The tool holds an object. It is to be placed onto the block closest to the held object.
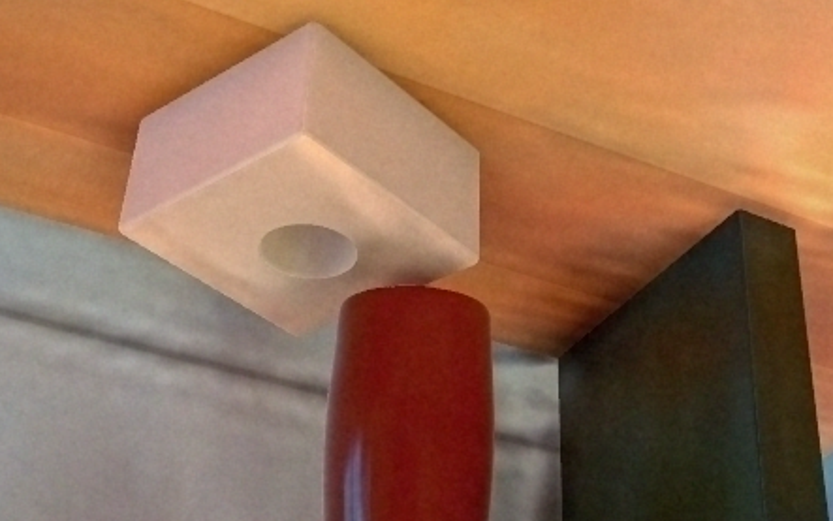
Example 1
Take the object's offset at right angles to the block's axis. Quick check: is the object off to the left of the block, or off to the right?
It's off to the right.
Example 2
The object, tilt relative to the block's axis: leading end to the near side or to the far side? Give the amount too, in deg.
near side, 11 degrees
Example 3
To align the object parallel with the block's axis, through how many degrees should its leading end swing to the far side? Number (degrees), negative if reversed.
11
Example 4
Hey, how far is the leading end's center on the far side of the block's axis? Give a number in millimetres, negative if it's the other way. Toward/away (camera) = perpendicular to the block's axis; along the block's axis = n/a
3.2
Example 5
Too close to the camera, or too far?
Too far.
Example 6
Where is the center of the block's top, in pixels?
[299, 248]
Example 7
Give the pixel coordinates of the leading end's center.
[415, 310]
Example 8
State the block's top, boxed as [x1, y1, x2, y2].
[112, 134, 482, 340]
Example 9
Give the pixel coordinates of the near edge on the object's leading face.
[420, 283]
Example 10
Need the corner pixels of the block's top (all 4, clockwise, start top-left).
[112, 232], [302, 134], [482, 265], [296, 340]
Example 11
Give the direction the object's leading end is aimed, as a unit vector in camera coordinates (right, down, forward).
[0.04, -0.89, 0.46]
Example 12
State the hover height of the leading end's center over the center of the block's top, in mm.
5.1 mm
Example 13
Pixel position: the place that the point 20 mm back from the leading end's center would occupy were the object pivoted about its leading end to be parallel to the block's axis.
[408, 477]
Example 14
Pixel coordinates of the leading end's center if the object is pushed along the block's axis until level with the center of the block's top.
[416, 272]
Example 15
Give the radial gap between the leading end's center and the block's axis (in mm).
13.9 mm
